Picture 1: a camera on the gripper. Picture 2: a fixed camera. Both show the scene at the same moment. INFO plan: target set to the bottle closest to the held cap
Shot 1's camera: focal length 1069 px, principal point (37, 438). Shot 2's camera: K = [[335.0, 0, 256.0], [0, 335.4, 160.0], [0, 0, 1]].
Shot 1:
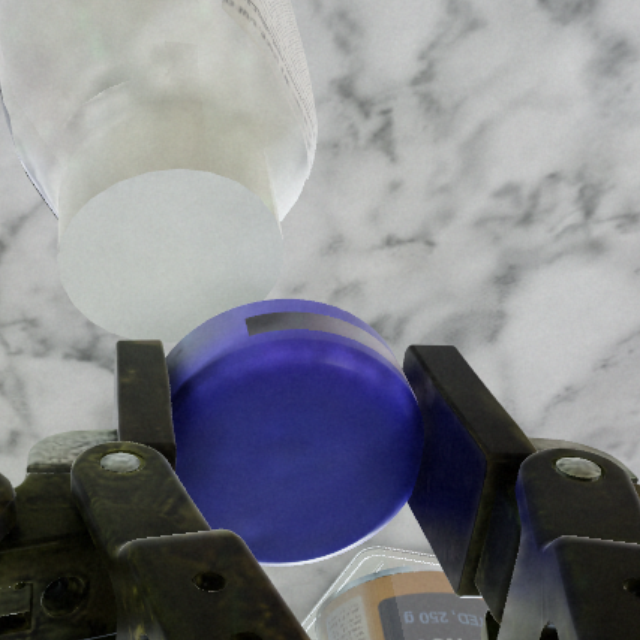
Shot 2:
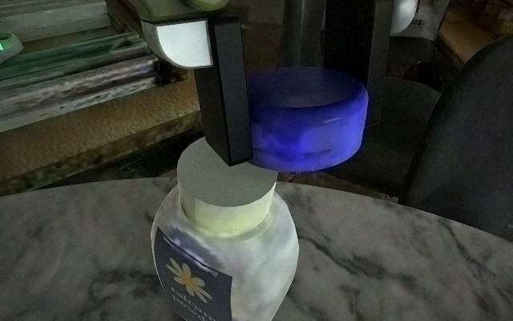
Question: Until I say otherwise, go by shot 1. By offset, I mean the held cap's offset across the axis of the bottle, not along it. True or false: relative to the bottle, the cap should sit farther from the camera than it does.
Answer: False

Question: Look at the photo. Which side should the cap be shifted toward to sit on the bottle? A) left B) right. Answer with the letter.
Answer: A

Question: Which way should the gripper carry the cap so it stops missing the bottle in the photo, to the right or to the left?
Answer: It should carry it to the left.

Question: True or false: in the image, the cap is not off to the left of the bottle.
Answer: True

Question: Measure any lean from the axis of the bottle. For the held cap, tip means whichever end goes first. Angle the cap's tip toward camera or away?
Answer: toward

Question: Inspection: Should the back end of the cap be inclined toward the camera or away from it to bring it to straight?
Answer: The back end should be inclined 16° away from the camera.

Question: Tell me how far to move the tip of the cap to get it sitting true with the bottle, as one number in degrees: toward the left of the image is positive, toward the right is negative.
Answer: -2°
